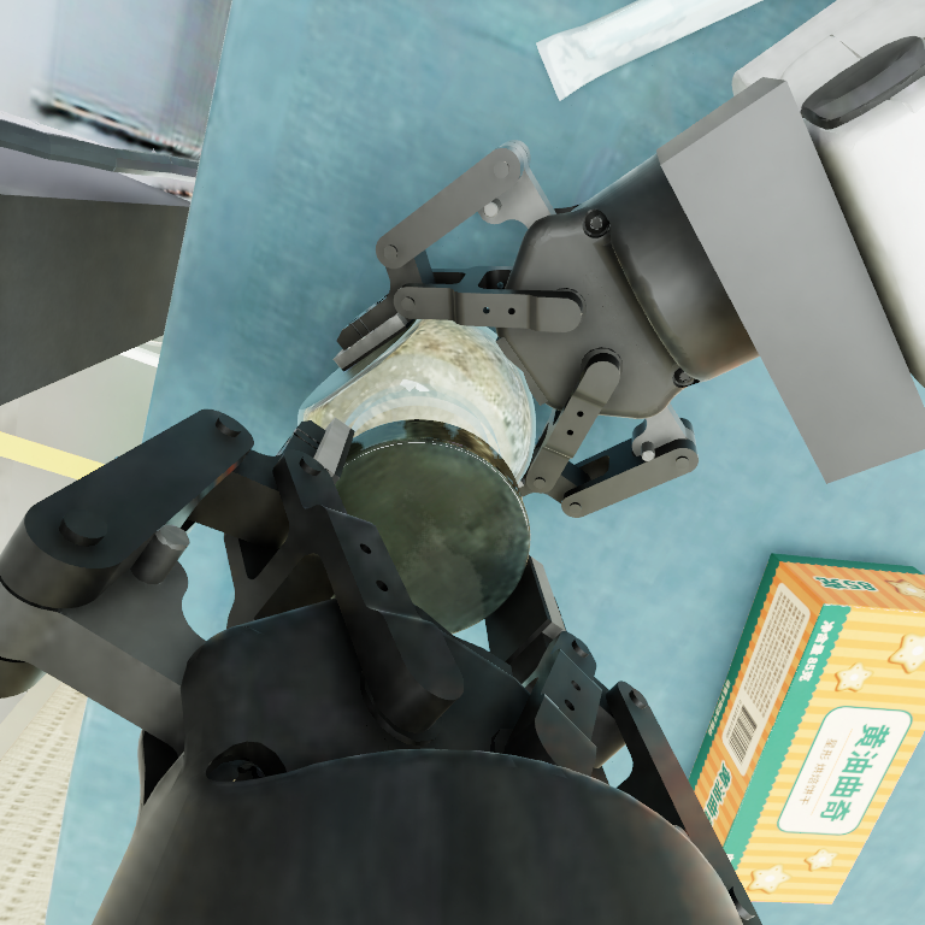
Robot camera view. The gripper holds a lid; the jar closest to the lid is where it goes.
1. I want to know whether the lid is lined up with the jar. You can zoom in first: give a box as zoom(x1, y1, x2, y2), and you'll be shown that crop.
zoom(230, 340, 600, 710)
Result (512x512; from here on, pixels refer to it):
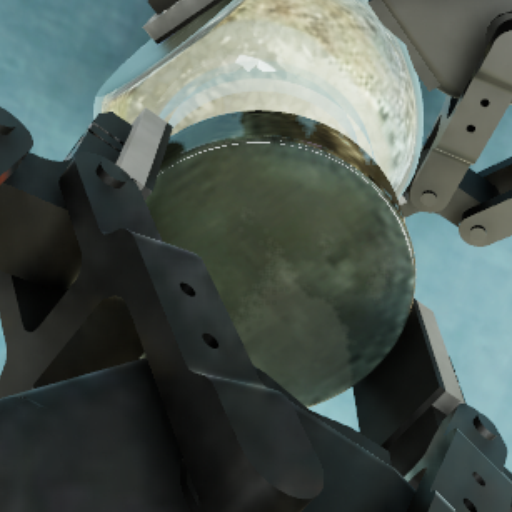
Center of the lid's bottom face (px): (260,248)
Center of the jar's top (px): (259,196)
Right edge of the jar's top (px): (381,198)
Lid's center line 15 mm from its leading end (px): (259,281)
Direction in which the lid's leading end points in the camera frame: [-0.06, -0.37, 0.93]
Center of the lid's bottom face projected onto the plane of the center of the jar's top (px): (260,206)

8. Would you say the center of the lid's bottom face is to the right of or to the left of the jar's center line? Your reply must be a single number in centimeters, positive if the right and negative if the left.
0.03

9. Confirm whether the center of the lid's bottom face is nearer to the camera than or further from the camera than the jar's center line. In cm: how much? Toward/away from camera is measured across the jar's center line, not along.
Further, 0.28 cm

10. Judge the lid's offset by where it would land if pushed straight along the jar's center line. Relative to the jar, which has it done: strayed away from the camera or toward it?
away
